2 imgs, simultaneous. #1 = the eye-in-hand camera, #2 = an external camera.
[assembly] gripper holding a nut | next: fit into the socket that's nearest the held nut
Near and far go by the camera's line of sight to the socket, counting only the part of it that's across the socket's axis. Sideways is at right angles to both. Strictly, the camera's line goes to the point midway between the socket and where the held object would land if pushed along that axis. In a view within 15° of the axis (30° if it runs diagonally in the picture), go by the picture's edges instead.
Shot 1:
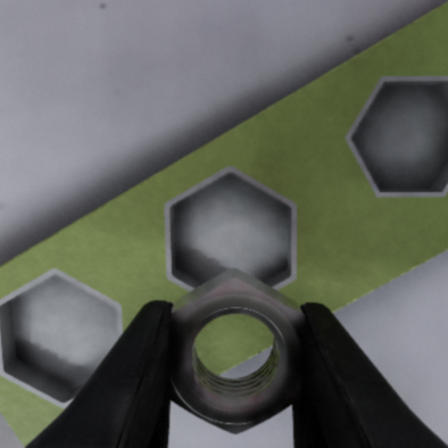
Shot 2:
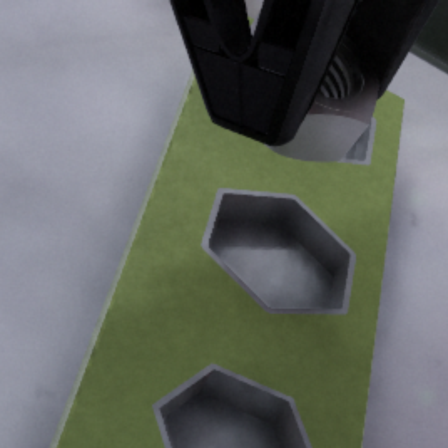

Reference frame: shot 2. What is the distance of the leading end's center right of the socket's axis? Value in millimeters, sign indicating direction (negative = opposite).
-12.9
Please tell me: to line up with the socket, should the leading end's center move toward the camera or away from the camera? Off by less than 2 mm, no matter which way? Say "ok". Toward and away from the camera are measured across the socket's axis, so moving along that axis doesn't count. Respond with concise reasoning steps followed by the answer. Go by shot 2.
Leading end at (285, 109), socket at (282, 250)
Gap along the axis ≈ 23.9 mm
Pushed straight in, it lands at (231, 203)
Its miss has a component of 12.5 px away from the camera
Scale that way ≈ 3.36 px/mm
Offset = 12.5 / 3.36 = 3.7 mm
Answer: Toward
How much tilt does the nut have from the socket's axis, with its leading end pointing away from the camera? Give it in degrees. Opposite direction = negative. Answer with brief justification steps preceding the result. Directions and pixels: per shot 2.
If it were straight, the nut would be seen about 57° from end-on
It's seen about 54° from end-on
Its tail end leans 57 - 54 = 3° toward the camera, so its leading end points away from the camera
Answer: +3
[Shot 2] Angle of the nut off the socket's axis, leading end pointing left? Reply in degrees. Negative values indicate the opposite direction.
+4
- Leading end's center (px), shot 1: (234, 337)
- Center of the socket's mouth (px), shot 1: (231, 241)
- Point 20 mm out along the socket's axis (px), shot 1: (230, 262)
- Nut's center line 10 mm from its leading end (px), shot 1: (235, 355)
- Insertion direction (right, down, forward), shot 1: [0.00, -0.15, 0.99]
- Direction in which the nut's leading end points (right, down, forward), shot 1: [-0.01, -0.07, 1.00]
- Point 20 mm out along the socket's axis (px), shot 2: (330, 176)
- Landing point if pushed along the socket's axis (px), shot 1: (233, 298)
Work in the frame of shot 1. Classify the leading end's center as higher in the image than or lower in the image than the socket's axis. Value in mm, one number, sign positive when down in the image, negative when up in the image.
+13.4
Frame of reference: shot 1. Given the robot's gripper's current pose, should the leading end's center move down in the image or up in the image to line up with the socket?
Up
